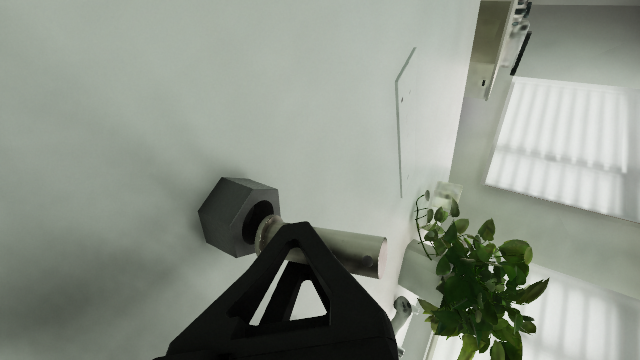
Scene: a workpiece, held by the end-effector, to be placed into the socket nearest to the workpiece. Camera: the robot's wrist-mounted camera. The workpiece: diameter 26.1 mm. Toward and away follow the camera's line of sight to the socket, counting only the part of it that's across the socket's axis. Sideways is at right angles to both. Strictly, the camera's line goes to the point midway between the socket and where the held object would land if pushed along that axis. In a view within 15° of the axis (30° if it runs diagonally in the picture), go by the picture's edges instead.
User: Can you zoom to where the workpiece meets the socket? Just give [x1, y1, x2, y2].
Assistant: [210, 130, 440, 360]
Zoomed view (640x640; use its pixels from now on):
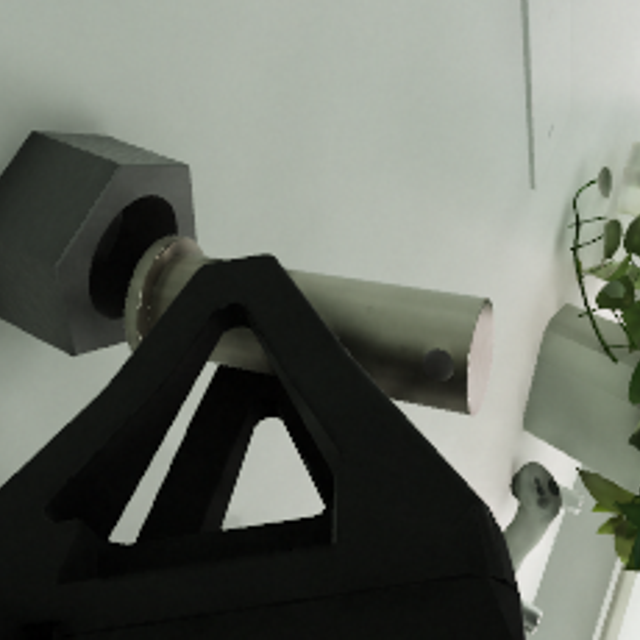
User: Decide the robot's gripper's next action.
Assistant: Swing the workpiece's tail end 12.1 degrees toward the bottom of the picture, pivoting on its leading end. Move the workpiece 5.6 mm toward the top of the picture. Then push it straight in.
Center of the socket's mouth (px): (135, 257)
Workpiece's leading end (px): (163, 300)
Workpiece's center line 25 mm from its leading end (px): (275, 320)
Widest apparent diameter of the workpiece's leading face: 135 px
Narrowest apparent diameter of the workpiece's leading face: 71 px
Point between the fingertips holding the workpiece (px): (251, 304)
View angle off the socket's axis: 55.6 degrees
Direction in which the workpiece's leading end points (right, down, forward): [-0.91, -0.07, 0.41]
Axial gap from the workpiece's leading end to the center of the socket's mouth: 10.3 mm
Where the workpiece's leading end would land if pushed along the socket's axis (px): (123, 282)
